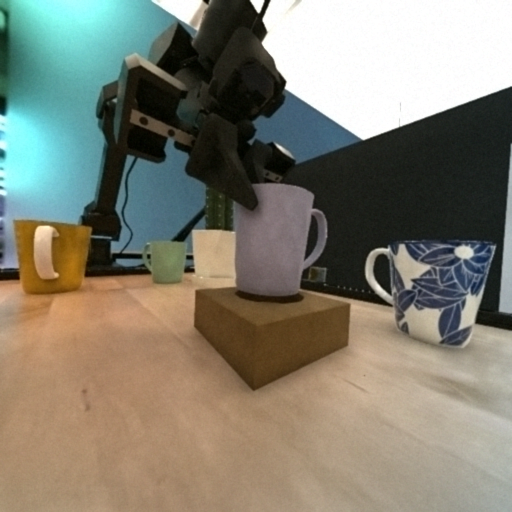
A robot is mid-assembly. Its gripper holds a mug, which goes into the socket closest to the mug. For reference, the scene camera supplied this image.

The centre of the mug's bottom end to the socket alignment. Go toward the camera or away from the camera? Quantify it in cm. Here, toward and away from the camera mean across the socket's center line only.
Can't tell exactly from this view: probably between 2.10 cm toward and 0.10 cm toward. I'd look again from closer, or from another side.
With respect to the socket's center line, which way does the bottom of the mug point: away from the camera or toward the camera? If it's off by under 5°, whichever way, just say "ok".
ok
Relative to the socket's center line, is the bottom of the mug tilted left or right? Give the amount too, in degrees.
Left, 1°
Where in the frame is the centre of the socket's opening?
x=269, y=294
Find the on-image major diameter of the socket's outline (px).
69 px
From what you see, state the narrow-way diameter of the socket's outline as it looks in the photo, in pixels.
15 px
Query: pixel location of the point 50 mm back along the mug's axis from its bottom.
x=270, y=243
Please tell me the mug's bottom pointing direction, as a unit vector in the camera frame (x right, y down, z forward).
[-0.07, 1.00, 0.03]
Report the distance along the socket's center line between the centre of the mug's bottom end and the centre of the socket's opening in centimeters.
0.52 cm
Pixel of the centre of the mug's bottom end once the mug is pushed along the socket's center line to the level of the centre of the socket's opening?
x=266, y=292
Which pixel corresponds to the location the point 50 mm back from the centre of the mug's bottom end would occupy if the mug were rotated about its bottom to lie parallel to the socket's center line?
x=269, y=243
